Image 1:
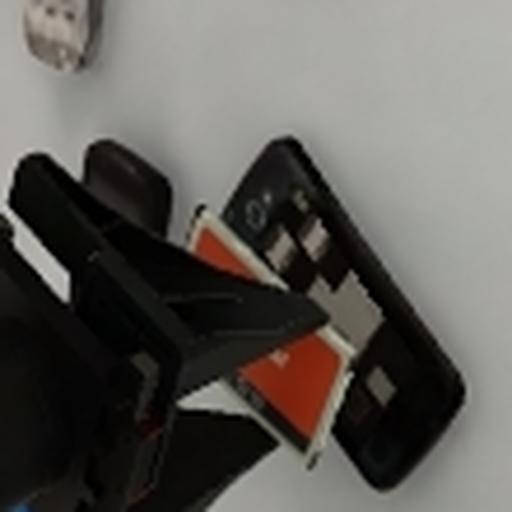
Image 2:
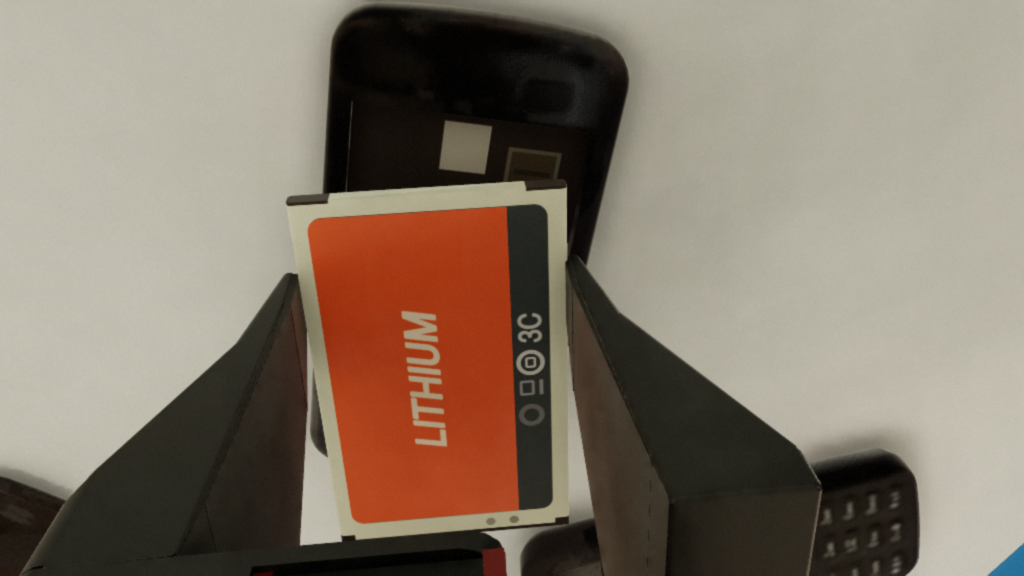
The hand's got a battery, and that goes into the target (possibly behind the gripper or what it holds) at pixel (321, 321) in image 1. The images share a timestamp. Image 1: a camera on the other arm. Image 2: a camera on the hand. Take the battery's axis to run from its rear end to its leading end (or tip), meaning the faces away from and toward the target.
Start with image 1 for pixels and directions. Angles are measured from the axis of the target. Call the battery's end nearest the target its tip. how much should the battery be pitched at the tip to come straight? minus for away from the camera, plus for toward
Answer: +2°
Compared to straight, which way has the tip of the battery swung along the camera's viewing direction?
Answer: Away from the camera
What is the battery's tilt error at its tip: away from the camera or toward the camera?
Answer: The tip is off by 2° away from the camera.
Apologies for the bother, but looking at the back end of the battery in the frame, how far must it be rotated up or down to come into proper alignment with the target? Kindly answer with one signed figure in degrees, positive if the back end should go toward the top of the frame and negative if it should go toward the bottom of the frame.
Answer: +4°
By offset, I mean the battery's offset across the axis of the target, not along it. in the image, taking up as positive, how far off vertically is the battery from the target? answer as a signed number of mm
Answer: +4.3 mm
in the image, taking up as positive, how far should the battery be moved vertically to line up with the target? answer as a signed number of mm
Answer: -4.3 mm
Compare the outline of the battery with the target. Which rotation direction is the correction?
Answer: Clockwise
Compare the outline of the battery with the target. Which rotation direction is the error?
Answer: Counterclockwise
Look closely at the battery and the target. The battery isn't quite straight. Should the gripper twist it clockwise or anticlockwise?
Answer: clockwise
